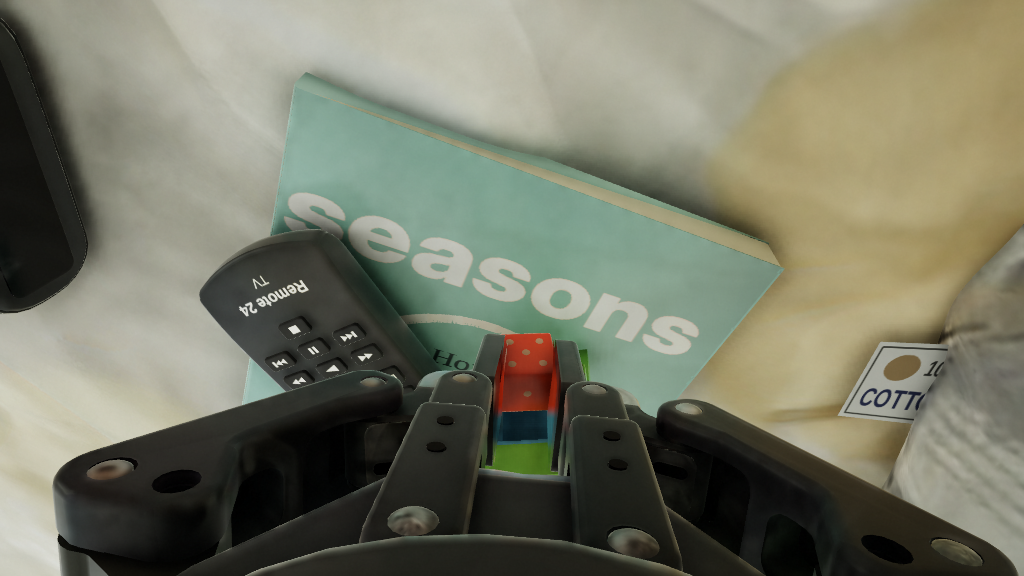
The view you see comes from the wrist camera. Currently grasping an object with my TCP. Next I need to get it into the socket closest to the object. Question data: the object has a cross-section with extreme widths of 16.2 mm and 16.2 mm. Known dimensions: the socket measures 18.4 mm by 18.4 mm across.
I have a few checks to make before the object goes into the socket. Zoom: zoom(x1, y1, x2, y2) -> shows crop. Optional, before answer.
zoom(430, 330, 590, 490)
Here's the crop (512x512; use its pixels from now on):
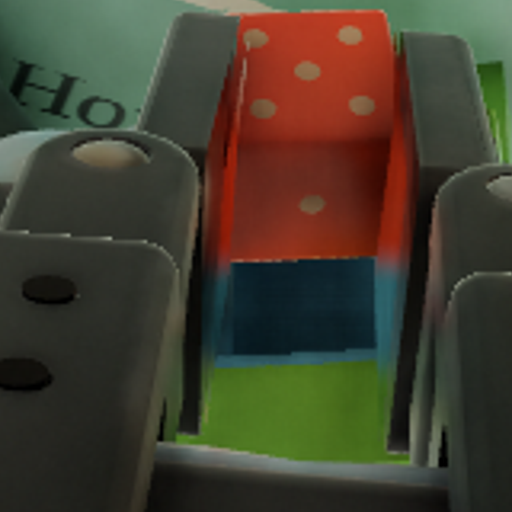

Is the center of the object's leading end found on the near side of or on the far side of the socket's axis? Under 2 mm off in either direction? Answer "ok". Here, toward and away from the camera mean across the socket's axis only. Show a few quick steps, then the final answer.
Leading end at (298, 195), socket at (310, 259)
Gap along the axis ≈ 7.5 mm
Pushed straight in, it lands at (310, 231)
Its miss has a component of 25.8 px to the far side
Scale that way ≈ 9.63 px/mm
Offset = 25.8 / 9.63 = 2.7 mm
=> far side

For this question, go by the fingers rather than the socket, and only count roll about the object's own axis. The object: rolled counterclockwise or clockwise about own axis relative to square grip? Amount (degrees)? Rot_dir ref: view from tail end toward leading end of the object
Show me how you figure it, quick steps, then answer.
Across its leading end, its midline runs from (210, 198) to (384, 191)
Square in the fingers, that would run from (211, 187) to (385, 202)
So it's rolled about 9° counterclockwise
=> counterclockwise, 9°

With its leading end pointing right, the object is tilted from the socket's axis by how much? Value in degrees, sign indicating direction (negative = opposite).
-16

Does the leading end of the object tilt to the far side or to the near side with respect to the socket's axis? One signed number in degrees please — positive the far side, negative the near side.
-9

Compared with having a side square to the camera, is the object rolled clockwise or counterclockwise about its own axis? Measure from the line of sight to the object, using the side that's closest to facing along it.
counterclockwise

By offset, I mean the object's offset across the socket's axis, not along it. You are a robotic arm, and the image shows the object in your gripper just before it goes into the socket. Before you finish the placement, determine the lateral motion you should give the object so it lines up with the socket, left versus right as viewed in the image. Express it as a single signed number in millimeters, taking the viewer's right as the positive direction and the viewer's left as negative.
-0.9 mm

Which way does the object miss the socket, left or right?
right

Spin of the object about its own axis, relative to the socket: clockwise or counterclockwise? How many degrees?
counterclockwise, 7°

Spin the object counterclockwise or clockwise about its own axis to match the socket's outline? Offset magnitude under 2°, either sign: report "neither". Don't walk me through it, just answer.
clockwise
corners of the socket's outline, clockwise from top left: (216, 178), (404, 164), (411, 347), (210, 358)
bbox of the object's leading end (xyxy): [205, 127, 396, 268]
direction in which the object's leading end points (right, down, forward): [-0.04, 0.77, 0.63]
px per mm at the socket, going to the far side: 9.7
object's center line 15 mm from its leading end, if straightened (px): (269, 114)
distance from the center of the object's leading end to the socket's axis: 2.8 mm
